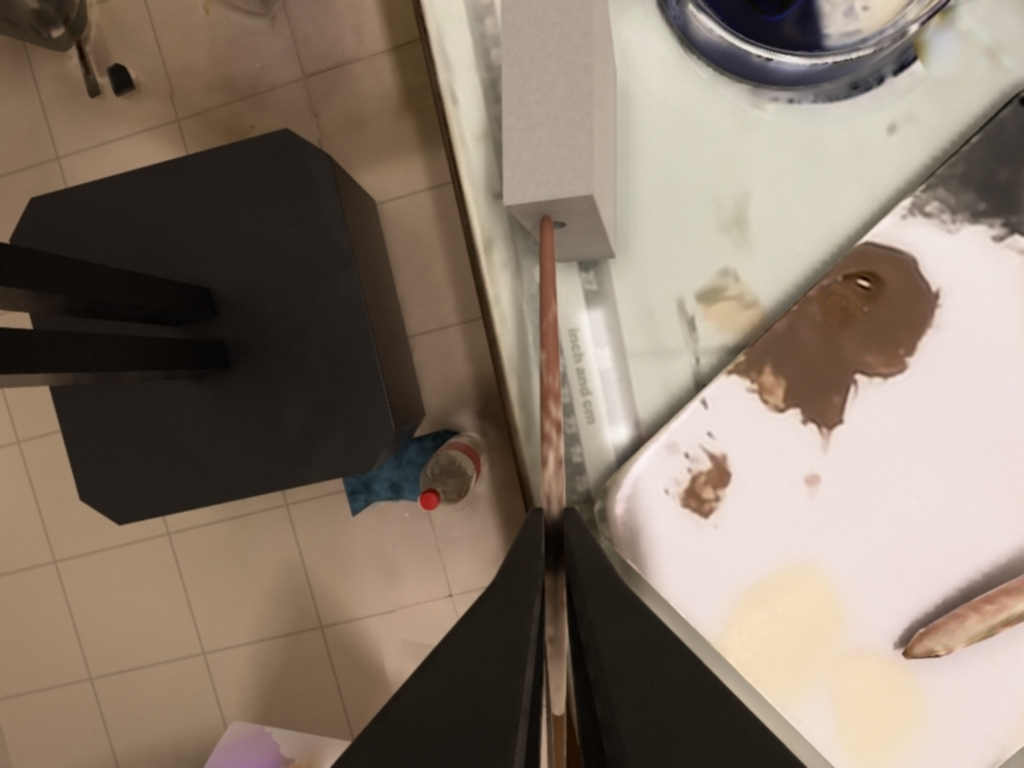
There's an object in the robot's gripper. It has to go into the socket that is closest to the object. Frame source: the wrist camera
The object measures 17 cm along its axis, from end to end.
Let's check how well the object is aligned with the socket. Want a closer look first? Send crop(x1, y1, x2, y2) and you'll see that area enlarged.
crop(460, 180, 630, 350)
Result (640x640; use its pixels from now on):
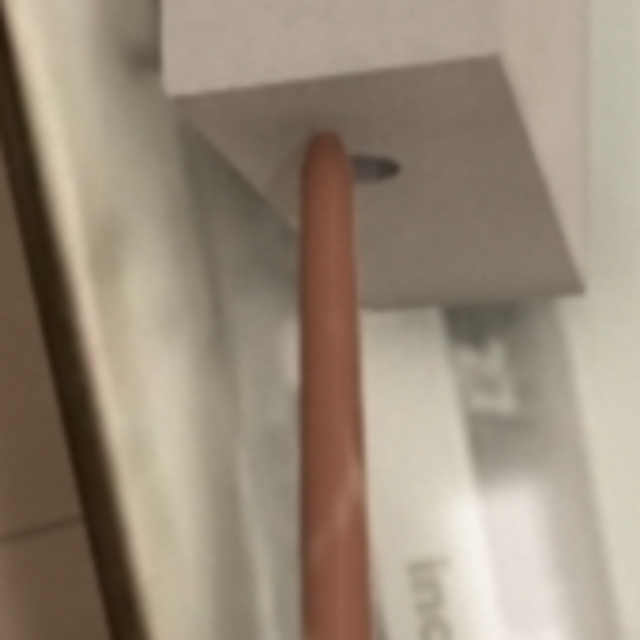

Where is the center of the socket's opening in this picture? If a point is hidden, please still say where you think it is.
(353, 170)

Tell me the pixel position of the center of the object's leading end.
(325, 135)

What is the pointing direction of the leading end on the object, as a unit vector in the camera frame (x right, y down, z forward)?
[-0.04, -0.98, -0.19]

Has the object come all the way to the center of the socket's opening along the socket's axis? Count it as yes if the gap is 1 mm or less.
Yes

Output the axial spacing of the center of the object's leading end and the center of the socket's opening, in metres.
0.000

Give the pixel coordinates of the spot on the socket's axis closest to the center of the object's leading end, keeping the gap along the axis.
(353, 174)

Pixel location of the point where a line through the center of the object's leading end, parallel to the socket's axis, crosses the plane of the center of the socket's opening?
(325, 131)

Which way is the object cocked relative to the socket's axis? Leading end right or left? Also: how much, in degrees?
1° left

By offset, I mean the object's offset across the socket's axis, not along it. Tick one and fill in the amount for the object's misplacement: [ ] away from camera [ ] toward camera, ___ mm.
Toward camera, 7 mm

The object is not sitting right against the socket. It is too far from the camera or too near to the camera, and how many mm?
Too near to the camera, by 7 mm.

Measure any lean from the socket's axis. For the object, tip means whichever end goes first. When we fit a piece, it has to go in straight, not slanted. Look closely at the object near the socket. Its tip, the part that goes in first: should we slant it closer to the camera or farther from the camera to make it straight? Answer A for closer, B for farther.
B

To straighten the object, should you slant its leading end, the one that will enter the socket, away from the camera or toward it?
away
